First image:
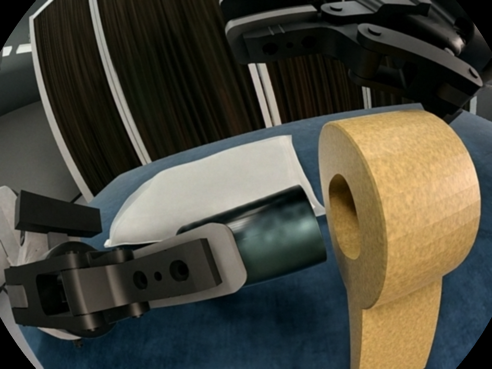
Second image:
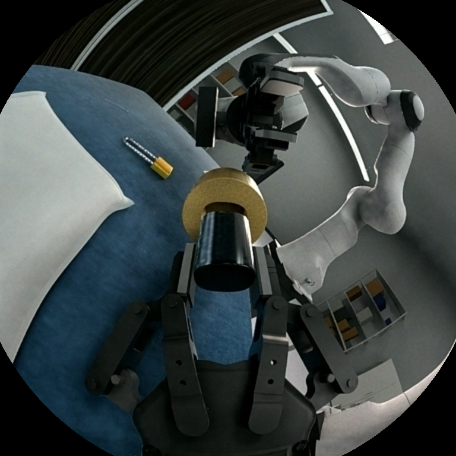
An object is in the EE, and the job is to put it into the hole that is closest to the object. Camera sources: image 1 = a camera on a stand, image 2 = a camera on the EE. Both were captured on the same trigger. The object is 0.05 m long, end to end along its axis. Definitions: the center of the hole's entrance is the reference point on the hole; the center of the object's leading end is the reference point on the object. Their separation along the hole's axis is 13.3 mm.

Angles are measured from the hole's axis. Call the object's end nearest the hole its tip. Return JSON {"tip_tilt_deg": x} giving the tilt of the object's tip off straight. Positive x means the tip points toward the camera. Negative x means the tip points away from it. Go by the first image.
{"tip_tilt_deg": -2}
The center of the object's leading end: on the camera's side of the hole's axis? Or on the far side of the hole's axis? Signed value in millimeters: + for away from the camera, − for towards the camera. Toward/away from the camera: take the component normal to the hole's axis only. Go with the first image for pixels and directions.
-0.4
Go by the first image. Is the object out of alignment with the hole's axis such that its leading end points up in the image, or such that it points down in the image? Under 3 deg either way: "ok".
Up
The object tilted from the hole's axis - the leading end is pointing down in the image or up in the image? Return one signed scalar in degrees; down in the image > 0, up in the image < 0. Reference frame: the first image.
-9
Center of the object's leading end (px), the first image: (310, 223)
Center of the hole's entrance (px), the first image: (341, 217)
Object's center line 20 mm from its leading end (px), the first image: (263, 240)
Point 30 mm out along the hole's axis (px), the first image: (270, 232)
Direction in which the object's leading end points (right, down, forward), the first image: [0.93, -0.34, -0.13]
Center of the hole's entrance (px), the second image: (224, 219)
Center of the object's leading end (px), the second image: (224, 227)
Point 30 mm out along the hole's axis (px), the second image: (223, 239)
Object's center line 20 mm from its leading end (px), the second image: (224, 245)
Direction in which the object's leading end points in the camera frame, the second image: [-0.02, -0.64, 0.76]
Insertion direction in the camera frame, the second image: [0.01, -0.52, 0.85]
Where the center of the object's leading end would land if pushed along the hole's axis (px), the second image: (224, 219)
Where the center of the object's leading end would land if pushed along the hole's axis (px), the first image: (341, 216)
